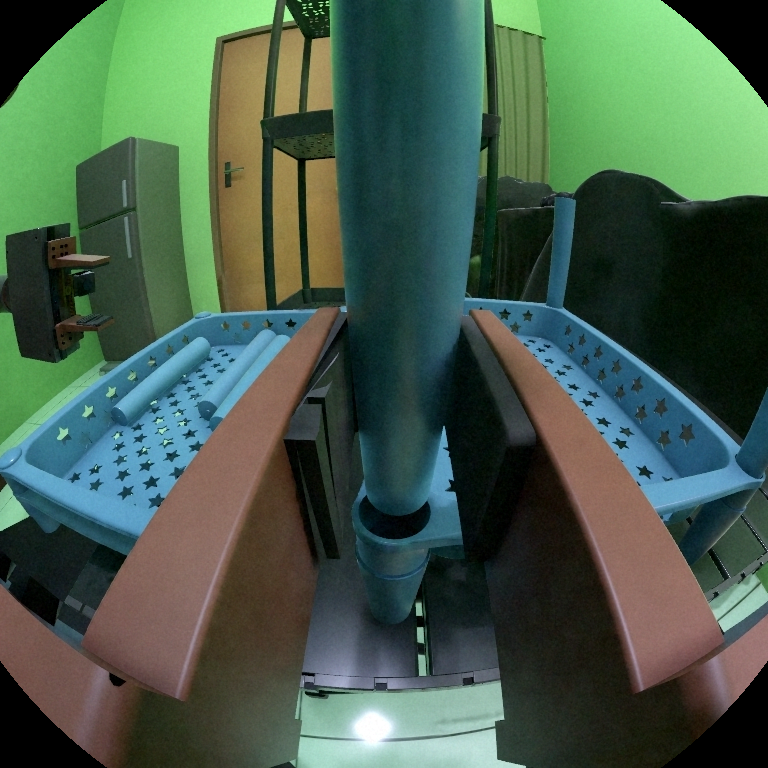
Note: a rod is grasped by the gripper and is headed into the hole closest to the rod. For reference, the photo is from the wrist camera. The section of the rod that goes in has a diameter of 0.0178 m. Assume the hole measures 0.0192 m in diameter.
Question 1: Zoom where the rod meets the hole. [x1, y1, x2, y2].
[200, 240, 620, 660]
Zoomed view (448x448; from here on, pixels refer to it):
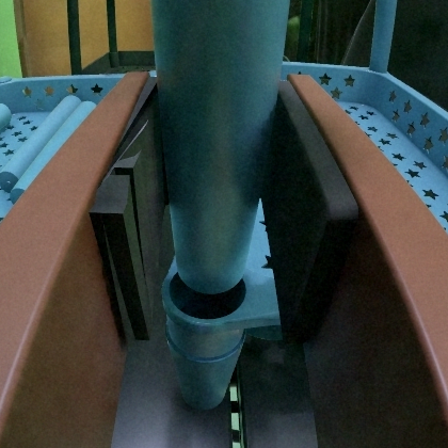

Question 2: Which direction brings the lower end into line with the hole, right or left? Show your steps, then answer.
Lower end at x=210, y=266, hole at x=207, y=288
Gap along the axis ≈ 2.7 mm
Pushed straight in, it lands at x=210, y=273
Its miss has a component of 2.5 px right
Scale that way ≈ 3.86 px/mm
Offset = 2.5 / 3.86 = 0.6 mm
Answer: left

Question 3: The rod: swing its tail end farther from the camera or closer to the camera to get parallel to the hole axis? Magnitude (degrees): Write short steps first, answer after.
If it were straight, the rod would be seen about 44° from end-on
It's seen about 33° from end-on
Its tail end leans 44 - 33 = 11° closer to the camera, so its lower end points farther from the camera
Answer: farther, 11°

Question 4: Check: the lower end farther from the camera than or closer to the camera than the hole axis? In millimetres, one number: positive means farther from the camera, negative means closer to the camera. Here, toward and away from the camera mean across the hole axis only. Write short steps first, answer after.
Lower end at x=210, y=266, hole at x=207, y=288
Gap along the axis ≈ 2.7 mm
Pushed straight in, it lands at x=210, y=273
Its miss has a component of 14.4 px farther from the camera
Scale that way ≈ 2.84 px/mm
Offset = 14.4 / 2.84 = 5.1 mm
Answer: 5.1

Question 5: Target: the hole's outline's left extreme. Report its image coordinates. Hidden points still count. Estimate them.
x=169, y=286

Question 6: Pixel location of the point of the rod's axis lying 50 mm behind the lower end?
x=217, y=93

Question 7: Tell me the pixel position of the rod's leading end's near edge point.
x=209, y=296

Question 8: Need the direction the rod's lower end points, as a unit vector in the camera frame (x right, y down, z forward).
[0.01, 0.78, 0.62]
